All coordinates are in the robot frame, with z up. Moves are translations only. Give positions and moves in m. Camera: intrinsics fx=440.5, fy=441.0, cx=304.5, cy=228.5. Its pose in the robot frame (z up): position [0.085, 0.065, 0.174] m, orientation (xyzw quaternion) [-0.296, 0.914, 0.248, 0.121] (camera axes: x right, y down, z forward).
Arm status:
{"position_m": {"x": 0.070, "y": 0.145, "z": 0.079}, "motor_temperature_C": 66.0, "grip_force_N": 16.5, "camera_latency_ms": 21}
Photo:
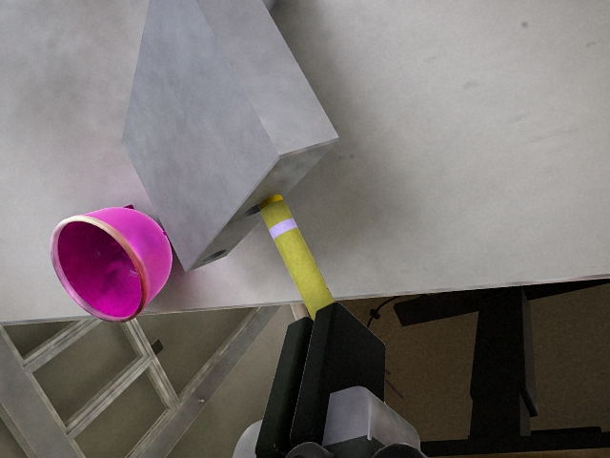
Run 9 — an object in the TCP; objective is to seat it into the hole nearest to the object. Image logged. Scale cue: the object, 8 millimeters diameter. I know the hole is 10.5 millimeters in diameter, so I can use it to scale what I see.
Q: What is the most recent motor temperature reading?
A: 66.0 C

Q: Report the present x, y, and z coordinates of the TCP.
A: {"x": 0.070, "y": 0.145, "z": 0.079}

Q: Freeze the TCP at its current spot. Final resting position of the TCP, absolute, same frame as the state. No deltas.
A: {"x": 0.070, "y": 0.145, "z": 0.079}
